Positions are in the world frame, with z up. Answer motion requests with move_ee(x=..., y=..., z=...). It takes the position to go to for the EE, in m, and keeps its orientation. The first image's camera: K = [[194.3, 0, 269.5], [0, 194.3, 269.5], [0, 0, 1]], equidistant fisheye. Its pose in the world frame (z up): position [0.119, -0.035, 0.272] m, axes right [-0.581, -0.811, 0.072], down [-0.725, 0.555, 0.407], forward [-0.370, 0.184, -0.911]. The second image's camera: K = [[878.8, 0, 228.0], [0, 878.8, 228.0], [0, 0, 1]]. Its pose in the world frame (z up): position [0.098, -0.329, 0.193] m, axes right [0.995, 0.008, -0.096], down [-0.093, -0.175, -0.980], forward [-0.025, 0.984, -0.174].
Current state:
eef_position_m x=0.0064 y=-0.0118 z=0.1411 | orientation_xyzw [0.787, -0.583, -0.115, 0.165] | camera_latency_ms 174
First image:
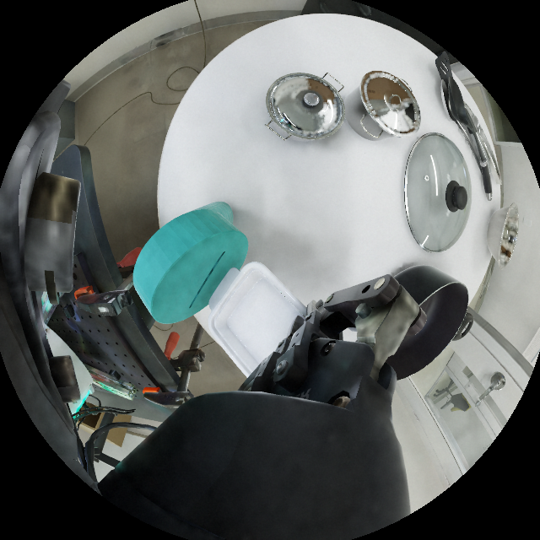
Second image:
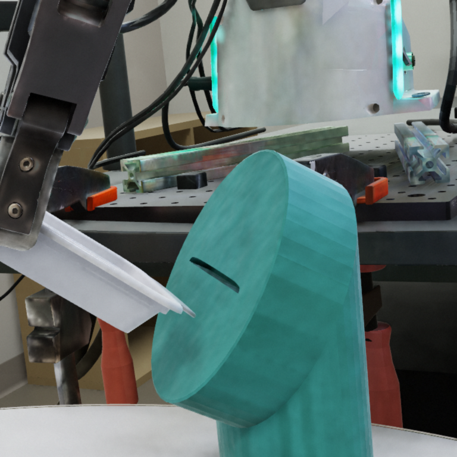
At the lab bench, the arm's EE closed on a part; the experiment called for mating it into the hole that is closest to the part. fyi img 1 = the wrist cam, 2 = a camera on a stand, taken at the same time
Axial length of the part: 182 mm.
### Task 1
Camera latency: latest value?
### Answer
174 ms
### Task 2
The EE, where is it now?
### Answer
x=0.0064 y=-0.0118 z=0.1411
